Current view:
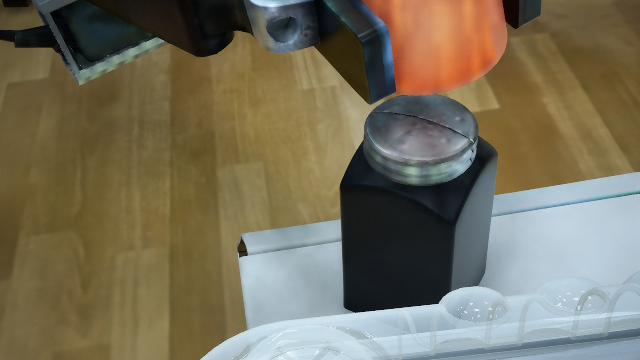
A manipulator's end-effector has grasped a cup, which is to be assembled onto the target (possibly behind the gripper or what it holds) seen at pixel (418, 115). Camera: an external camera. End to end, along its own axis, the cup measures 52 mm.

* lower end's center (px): (424, 42)
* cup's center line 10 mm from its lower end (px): (421, 10)
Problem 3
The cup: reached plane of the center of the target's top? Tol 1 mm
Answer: no
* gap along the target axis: 23 mm
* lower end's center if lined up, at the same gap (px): (418, 40)
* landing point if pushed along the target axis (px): (424, 117)
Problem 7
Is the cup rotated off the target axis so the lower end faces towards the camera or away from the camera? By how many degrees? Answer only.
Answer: away, 7.5°
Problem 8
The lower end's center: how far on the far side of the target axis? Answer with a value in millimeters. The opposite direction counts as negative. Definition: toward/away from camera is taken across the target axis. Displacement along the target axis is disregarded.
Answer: -1
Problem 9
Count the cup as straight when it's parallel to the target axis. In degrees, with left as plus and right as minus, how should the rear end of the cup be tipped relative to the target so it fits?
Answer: -4.8°
